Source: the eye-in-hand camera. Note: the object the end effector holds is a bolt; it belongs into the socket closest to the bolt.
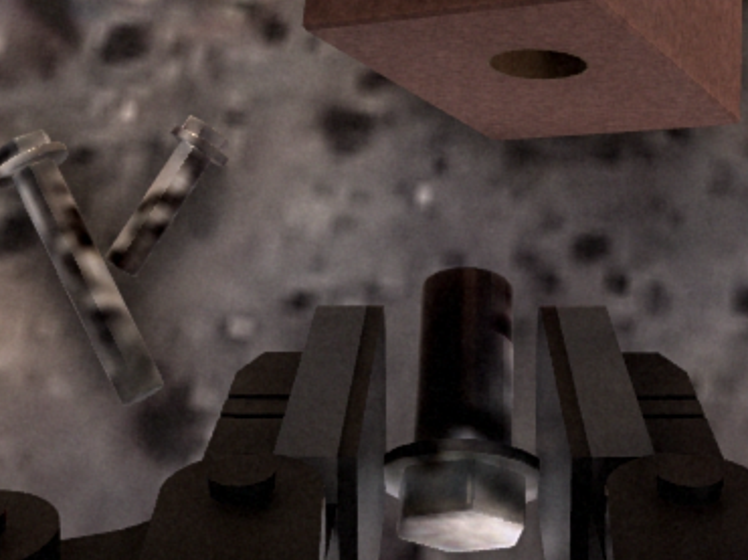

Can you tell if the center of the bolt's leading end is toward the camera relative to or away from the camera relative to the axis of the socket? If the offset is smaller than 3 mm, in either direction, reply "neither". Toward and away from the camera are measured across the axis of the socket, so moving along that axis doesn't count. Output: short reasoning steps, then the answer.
Leading end at [467, 287], socket at [538, 64]
Gap along the axis ≈ 27.3 mm
Pushed straight in, it lands at [484, 55]
Its miss has a component of 5.4 px toward the camera
Scale that way ≈ 2.65 px/mm
Offset = 5.4 / 2.65 = 2.0 mm
Answer: neither
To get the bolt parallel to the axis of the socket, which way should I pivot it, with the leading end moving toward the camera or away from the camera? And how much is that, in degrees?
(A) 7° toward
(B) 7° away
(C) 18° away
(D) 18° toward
D
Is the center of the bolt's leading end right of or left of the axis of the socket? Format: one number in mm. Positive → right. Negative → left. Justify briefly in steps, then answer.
Leading end at [467, 287], socket at [538, 64]
Gap along the axis ≈ 27.3 mm
Pushed straight in, it lands at [484, 55]
Its miss has a component of 54.1 px left
Scale that way ≈ 8.49 px/mm
Offset = 54.1 / 8.49 = 6.4 mm
Answer: -6.4
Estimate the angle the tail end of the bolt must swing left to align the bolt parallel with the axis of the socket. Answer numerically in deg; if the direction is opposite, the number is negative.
+1
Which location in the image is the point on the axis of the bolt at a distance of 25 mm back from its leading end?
[456, 506]
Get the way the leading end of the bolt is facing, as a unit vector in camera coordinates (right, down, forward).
[0.05, -0.80, 0.59]
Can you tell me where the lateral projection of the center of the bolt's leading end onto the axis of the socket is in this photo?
[524, 294]
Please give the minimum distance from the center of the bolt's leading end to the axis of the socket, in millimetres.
6.7 mm
